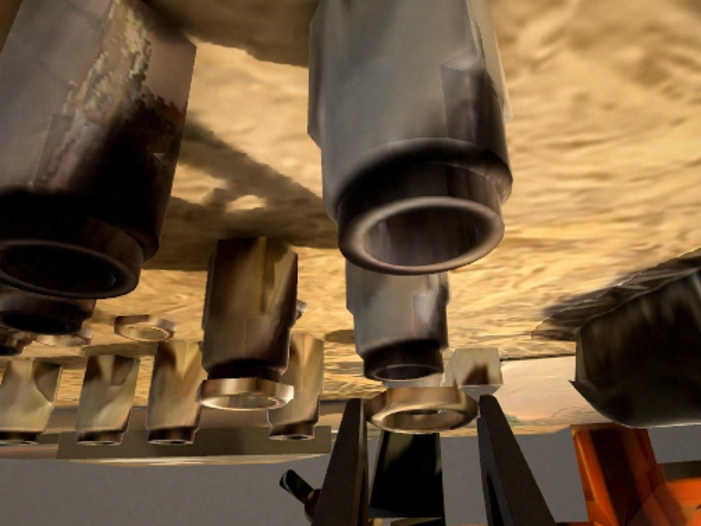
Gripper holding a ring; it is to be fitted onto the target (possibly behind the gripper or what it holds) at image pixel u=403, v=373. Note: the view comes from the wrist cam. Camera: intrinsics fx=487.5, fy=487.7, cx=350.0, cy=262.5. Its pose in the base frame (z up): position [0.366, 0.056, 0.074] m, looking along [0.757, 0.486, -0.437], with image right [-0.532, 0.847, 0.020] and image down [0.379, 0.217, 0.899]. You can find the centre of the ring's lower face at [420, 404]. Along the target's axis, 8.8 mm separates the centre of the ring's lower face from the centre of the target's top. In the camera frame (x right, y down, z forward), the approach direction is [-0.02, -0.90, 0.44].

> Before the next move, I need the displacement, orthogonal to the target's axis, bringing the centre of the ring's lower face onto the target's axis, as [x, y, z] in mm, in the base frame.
[5.9, 0.2, 0.0]

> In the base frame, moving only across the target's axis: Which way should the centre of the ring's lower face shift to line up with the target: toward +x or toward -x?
+x

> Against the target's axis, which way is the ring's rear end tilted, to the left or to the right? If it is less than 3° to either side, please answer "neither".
neither

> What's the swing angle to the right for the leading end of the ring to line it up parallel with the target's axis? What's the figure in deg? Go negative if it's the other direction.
-0.8

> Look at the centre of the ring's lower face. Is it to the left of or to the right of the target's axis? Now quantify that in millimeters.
Right, 3.6 mm

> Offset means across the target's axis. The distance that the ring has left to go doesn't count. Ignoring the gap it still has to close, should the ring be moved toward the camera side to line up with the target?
No

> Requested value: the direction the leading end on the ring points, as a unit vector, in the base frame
[0.09, 0.09, -0.99]

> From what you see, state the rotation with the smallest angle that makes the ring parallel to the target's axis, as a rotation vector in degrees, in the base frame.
[-5, 5, 0]

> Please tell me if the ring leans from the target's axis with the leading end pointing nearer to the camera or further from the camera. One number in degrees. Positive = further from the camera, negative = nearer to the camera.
7.4

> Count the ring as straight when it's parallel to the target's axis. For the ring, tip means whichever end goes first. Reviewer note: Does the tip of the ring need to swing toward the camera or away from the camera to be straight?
The tip needs to swing 7.4° toward the camera.

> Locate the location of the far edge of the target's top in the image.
[404, 382]

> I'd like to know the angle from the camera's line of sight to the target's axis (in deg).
77.1°

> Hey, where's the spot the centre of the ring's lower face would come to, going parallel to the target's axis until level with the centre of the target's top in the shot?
[417, 368]
